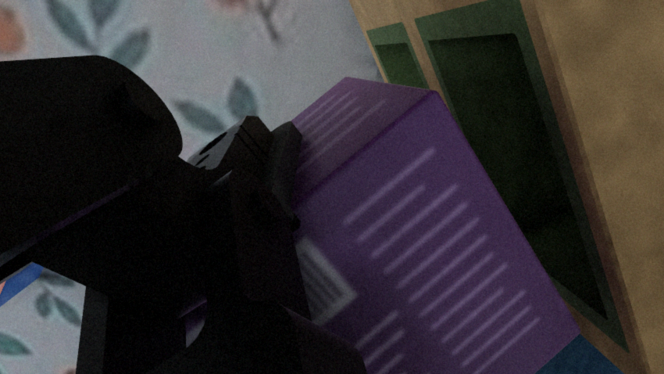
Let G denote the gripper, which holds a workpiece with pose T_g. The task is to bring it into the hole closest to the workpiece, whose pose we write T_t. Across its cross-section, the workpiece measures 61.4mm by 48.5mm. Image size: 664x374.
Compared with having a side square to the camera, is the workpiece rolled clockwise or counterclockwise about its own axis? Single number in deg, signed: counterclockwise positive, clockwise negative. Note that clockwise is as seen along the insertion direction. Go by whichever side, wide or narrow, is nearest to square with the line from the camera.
-30

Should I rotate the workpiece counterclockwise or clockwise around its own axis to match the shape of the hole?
Counterclockwise

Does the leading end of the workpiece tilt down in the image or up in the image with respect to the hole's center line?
Up

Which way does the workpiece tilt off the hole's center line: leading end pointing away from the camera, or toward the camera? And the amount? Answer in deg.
Away, 2°

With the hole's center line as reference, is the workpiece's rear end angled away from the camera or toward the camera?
Toward

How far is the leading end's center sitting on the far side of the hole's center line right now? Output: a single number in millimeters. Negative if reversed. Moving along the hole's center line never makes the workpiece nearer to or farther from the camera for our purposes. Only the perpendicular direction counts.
-4.2
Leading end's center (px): (457, 194)
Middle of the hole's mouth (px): (509, 167)
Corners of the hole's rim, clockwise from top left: (427, 40), (515, 32), (609, 321), (506, 240)
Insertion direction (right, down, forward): [0.89, -0.46, 0.03]
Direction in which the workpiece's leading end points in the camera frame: [0.77, -0.64, 0.07]
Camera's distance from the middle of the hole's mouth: 12.1 cm
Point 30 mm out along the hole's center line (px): (394, 227)
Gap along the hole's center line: 14.5 mm
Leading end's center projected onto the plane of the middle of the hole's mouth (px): (514, 164)
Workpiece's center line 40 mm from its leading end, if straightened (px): (297, 277)
